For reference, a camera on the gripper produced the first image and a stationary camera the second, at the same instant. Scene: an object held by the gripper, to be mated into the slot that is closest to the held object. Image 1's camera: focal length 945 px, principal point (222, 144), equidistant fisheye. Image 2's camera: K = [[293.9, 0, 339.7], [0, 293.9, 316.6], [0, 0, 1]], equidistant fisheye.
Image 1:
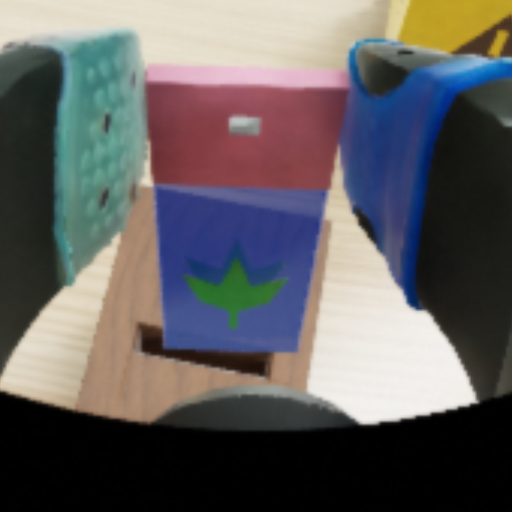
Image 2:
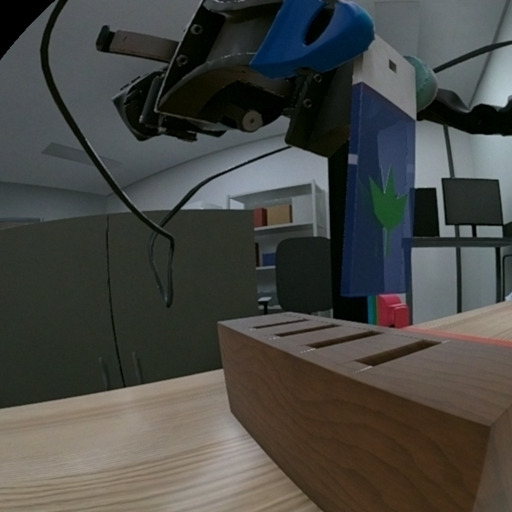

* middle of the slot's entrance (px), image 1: (202, 351)
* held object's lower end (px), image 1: (231, 344)
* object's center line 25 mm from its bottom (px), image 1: (235, 278)
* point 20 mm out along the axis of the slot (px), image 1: (206, 316)
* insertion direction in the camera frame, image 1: [-0.06, 0.54, 0.84]
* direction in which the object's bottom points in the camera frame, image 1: [-0.02, 0.62, 0.78]
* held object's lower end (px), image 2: (378, 294)
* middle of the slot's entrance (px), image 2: (402, 351)
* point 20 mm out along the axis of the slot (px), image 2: (401, 277)
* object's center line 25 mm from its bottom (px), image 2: (384, 198)
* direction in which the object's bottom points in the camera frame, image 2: [-0.06, 0.98, 0.19]
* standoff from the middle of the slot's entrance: 15.8 mm
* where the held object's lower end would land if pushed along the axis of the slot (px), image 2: (380, 353)
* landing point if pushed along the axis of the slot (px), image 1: (226, 370)

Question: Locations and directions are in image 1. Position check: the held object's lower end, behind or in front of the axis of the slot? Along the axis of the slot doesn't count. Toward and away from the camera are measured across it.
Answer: in front

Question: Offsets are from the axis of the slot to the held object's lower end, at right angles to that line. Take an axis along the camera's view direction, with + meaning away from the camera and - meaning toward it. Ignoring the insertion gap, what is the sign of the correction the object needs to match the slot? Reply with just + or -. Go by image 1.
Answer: +

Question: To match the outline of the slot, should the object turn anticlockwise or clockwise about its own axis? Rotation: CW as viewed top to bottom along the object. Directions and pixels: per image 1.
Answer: clockwise

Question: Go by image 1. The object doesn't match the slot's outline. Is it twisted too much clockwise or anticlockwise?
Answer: anticlockwise

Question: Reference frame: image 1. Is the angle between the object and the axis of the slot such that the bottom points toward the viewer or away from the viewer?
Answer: toward

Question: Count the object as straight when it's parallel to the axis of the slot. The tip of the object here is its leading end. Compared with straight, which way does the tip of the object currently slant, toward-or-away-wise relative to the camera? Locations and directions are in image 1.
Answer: Toward the camera

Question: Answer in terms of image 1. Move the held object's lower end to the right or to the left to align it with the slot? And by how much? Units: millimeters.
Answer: 5.6 mm left

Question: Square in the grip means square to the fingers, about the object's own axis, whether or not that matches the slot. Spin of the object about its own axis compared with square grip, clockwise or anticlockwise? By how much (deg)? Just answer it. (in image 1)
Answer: 0.2 degrees clockwise

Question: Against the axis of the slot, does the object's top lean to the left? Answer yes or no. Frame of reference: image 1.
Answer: yes

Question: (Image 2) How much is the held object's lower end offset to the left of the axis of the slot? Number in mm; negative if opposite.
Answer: +6.2
